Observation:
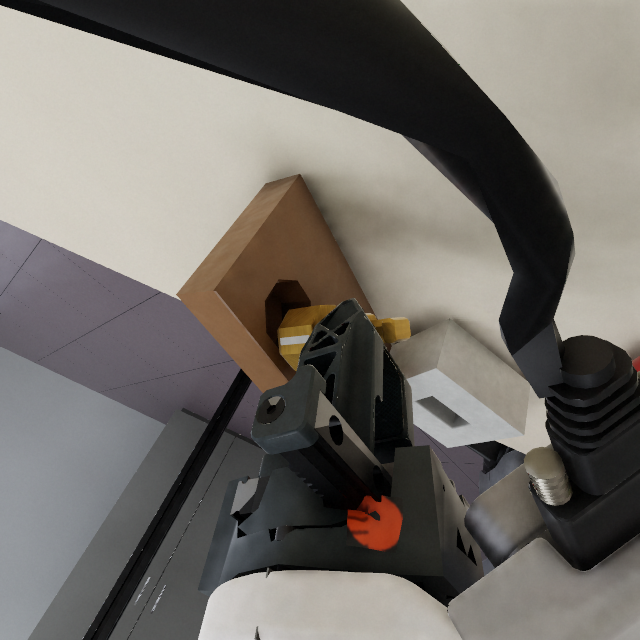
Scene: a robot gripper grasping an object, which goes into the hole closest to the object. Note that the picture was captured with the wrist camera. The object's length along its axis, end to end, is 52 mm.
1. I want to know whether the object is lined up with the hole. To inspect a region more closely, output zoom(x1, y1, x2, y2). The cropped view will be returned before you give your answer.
zoom(220, 190, 430, 400)
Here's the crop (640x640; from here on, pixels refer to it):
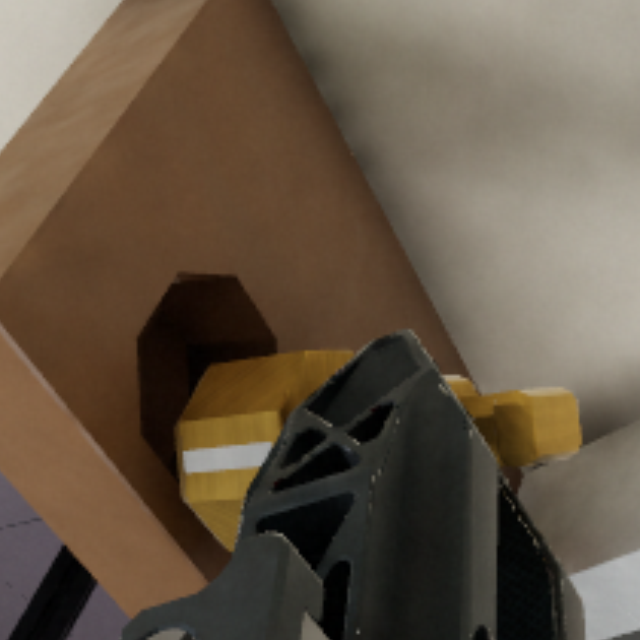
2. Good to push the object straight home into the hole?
Not yet. Swing the object's rear end 4 degrees down in the image, pivoting on its leading end. Move the object 11 mm up in the image. Then push it straight in.
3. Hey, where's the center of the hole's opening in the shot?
x=213, y=383
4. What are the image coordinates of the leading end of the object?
x=227, y=457
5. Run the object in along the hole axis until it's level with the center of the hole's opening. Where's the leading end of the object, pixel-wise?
x=216, y=457
